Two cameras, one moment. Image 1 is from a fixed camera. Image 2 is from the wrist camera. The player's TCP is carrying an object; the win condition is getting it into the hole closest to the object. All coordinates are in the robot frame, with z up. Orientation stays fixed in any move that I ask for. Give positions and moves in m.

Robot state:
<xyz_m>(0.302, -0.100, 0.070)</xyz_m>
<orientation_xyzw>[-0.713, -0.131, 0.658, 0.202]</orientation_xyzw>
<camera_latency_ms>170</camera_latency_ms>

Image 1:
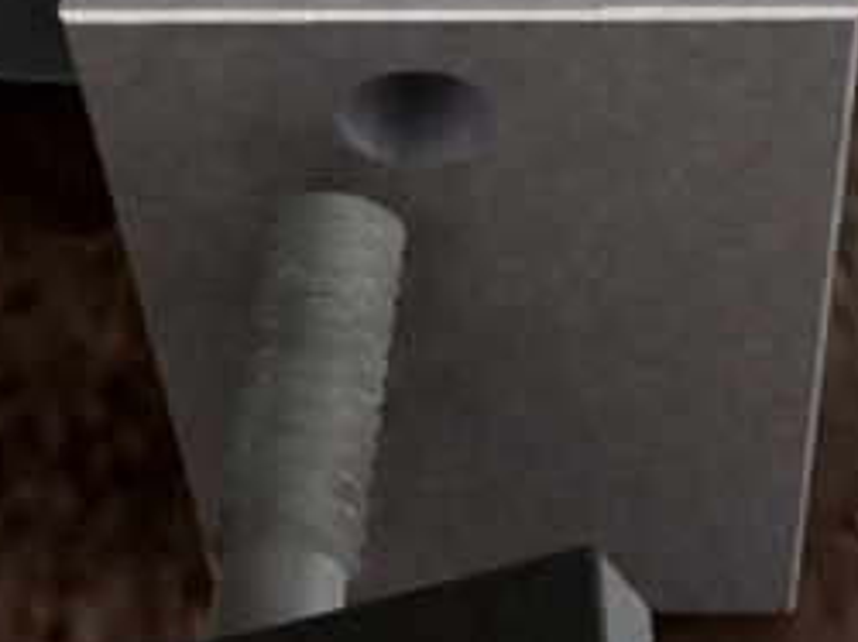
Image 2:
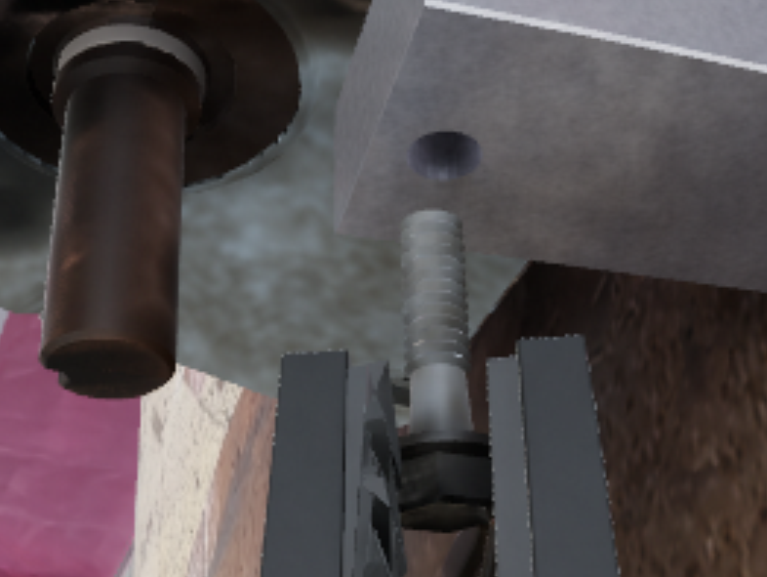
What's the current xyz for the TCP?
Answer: (0.302, -0.100, 0.070)
